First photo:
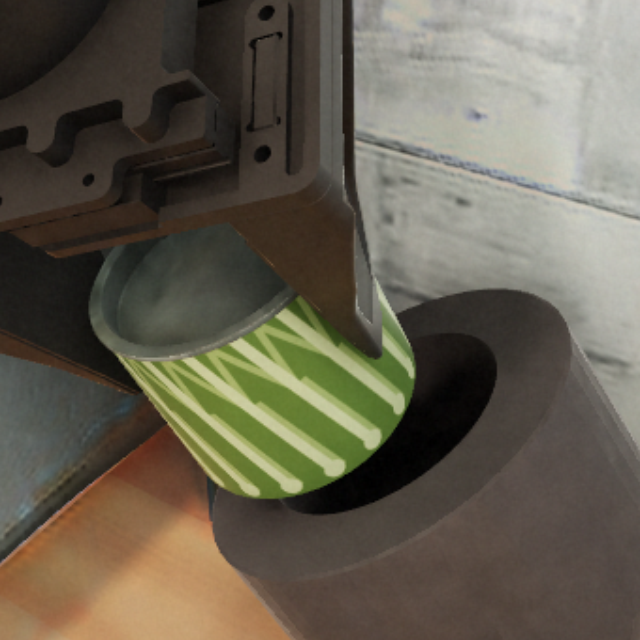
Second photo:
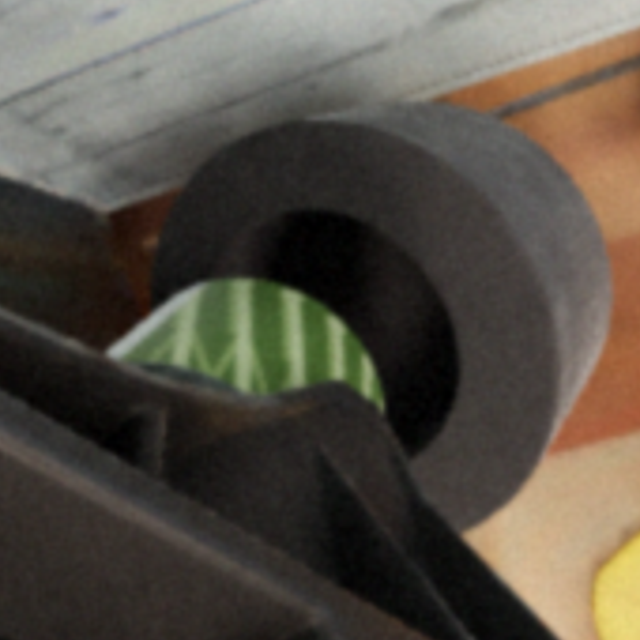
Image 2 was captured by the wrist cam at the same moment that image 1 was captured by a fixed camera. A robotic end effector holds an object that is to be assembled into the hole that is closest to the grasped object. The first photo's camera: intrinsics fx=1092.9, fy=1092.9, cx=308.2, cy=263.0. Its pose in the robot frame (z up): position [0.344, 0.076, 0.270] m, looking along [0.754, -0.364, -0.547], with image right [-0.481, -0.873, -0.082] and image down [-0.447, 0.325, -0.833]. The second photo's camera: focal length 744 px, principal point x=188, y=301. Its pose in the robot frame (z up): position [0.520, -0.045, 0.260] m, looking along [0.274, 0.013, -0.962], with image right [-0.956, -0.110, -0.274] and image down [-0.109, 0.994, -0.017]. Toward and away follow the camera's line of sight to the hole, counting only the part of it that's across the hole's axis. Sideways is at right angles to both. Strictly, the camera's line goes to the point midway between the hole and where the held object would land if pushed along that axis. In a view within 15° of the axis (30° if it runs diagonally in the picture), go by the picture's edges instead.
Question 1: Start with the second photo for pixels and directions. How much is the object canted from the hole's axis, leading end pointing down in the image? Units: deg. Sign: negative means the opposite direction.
-11
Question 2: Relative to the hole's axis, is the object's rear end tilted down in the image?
Yes
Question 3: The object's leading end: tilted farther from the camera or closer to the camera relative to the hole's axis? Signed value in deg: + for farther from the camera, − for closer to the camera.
13
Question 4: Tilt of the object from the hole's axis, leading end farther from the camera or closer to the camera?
Farther
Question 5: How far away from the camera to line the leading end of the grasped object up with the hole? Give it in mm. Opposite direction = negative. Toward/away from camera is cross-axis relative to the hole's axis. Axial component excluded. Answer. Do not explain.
-17
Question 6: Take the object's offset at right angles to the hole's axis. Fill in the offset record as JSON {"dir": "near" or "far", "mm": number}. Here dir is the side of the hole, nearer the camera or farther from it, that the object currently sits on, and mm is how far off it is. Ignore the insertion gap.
{"dir": "far", "mm": 17}
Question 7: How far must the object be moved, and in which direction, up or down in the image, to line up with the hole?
2 mm up
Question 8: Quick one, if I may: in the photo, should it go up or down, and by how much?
Up, 2 mm
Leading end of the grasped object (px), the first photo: x=302, y=398
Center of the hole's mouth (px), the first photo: x=381, y=417
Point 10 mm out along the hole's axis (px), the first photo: x=362, y=390
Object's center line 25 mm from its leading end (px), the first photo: x=264, y=337
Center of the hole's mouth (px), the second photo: x=318, y=347
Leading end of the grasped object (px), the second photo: x=250, y=403
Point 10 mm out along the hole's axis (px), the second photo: x=298, y=360
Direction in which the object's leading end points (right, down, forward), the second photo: [0.35, -0.31, 0.88]
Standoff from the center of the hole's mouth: 14 mm
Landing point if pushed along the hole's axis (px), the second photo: x=279, y=382
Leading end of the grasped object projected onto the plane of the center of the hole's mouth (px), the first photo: x=329, y=435
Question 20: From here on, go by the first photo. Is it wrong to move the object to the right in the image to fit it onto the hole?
No
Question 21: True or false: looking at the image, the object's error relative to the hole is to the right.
False
